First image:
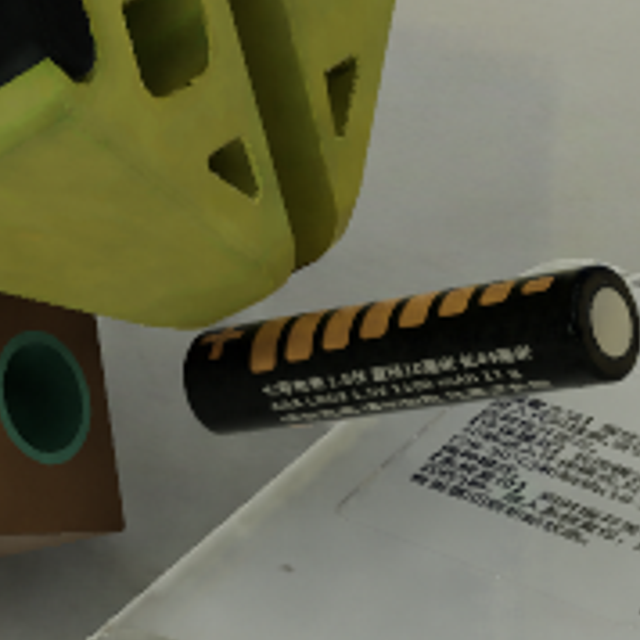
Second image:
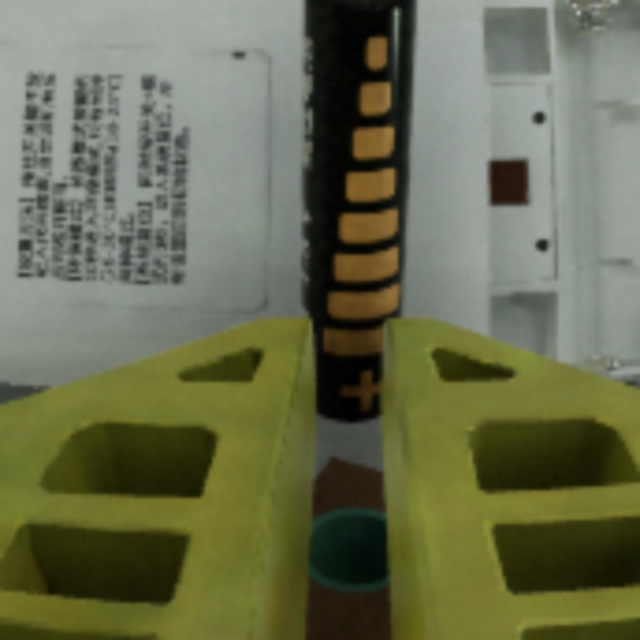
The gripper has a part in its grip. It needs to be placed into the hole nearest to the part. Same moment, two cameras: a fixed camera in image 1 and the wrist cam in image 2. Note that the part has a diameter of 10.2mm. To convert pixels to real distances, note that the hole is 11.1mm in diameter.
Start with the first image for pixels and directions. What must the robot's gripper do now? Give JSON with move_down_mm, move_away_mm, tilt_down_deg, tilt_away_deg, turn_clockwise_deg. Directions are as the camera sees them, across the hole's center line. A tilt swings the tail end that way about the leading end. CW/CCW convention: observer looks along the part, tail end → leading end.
{"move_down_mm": -2.6, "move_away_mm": -1.6, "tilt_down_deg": -4, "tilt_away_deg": 0, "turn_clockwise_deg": 0}
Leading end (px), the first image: (206, 384)
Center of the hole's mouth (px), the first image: (43, 397)
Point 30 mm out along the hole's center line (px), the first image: (276, 338)
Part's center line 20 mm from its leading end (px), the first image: (376, 358)
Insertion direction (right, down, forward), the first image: [-0.65, 0.22, 0.72]
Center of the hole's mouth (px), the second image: (355, 548)
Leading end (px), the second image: (349, 405)
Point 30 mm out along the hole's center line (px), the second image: (358, 340)
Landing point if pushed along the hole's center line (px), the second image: (348, 530)
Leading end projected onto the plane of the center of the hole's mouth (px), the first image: (60, 420)

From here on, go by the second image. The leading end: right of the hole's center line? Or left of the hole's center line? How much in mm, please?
0.8 mm left

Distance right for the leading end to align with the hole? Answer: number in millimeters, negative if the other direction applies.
0.8
